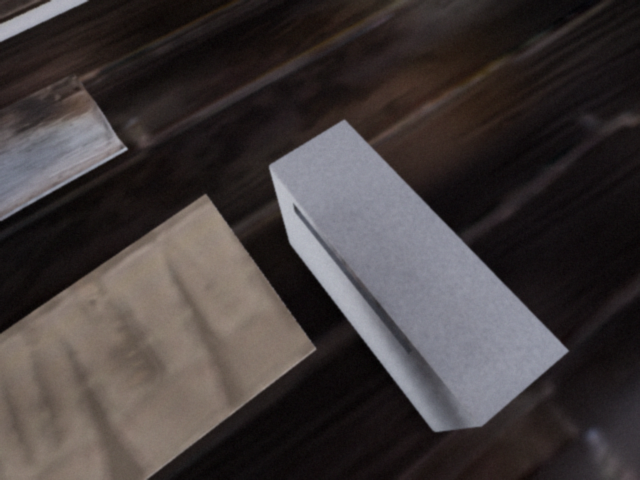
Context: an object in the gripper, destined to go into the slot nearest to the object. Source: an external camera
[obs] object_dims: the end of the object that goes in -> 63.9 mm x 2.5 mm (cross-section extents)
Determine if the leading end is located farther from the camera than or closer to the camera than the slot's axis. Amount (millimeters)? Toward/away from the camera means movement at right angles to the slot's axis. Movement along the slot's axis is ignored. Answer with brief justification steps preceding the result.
Leading end at [256, 265], slot at [347, 273]
Gap along the axis ≈ 26.2 mm
Pushed straight in, it lands at [324, 220]
Its miss has a component of 11.8 px closer to the camera
Scale that way ≈ 0.67 px/mm
Offset = 11.8 / 0.67 = 17.6 mm
Final answer: 17.6 mm closer

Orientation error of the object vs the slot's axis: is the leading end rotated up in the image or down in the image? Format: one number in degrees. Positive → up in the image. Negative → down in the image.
2

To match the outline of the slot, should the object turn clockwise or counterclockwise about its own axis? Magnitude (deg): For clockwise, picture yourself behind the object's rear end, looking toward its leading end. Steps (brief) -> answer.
Across its leading end, its midline runs from [206, 195] to [316, 348]
Matched to the slot, that would run from [206, 194] to [316, 348]
So it's rolled about 1° counterclockwise
Final answer: 1° clockwise

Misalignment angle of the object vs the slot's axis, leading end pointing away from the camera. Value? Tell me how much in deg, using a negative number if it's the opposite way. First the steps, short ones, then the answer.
Leading end at [256, 265]
50 mm back along its center line: [118, 364]
If it were straight, that would be at [109, 362]
The difference has a component of 4.9 px farther from the camera
At about 1.15 px/mm, that's 4.9 / 1.15 = 4.3 mm
Its rear end leans asin(4.3 / 50) = 5° that way, so its leading end points closer to the camera
Final answer: -5

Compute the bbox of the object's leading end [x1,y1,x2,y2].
[205, 193, 316, 349]

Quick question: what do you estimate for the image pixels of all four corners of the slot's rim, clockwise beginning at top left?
[292, 201], [411, 349], [408, 354], [294, 211]

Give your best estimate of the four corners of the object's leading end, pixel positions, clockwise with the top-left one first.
[205, 193], [208, 197], [316, 349], [315, 347]

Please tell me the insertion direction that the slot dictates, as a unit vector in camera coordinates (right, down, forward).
[0.81, -0.54, 0.21]

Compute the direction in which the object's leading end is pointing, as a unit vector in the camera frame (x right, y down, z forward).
[0.80, -0.58, 0.13]

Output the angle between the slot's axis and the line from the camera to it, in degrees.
77

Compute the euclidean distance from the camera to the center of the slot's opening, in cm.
15.8 cm
